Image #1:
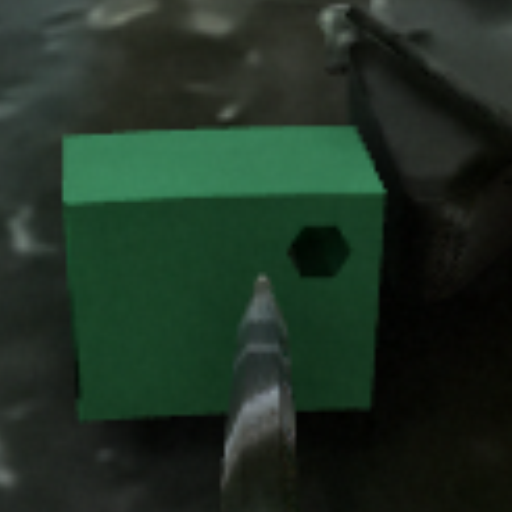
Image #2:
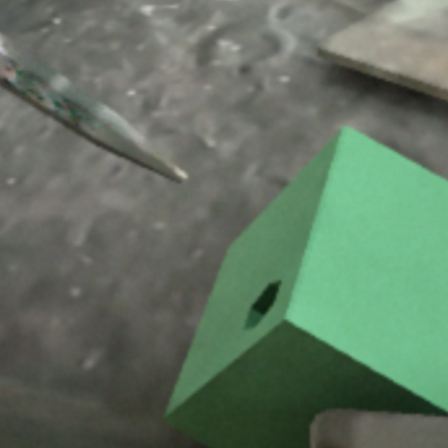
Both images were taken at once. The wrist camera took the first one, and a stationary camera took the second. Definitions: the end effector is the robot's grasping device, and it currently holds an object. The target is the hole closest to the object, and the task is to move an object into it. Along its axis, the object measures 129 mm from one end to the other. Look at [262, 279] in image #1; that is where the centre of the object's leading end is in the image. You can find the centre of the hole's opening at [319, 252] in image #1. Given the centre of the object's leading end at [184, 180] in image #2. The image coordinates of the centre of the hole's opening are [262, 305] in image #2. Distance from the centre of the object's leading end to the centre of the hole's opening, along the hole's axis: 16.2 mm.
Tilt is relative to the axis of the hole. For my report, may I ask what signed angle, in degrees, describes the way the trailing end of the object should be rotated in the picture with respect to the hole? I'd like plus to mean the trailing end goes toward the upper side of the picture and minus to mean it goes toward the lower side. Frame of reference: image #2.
-4°
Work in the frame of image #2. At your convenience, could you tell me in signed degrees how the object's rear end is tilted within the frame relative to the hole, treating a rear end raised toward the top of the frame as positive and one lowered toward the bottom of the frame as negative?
+4°
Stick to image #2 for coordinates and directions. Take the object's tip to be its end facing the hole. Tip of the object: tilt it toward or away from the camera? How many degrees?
Away, 5°
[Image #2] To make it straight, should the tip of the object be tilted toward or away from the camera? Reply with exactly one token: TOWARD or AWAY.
AWAY
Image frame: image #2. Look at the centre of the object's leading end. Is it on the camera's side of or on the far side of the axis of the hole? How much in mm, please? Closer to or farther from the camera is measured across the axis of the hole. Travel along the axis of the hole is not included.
far side, 3.3 mm
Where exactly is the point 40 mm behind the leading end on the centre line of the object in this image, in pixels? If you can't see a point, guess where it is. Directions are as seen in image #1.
[263, 474]
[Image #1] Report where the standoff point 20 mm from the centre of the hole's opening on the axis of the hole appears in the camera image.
[344, 325]
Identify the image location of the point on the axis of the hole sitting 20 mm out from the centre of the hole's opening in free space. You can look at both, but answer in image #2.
[124, 226]
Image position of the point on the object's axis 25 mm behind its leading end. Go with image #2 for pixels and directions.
[25, 77]
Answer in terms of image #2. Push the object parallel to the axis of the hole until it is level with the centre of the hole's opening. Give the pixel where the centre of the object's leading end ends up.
[295, 242]
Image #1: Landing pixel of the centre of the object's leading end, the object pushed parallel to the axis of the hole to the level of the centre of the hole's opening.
[248, 223]
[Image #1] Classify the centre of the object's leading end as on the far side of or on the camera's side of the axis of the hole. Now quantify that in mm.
camera's side, 6.2 mm
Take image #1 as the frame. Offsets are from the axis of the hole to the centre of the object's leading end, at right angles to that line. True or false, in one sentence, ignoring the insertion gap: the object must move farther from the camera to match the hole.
True, it must move farther from the camera.
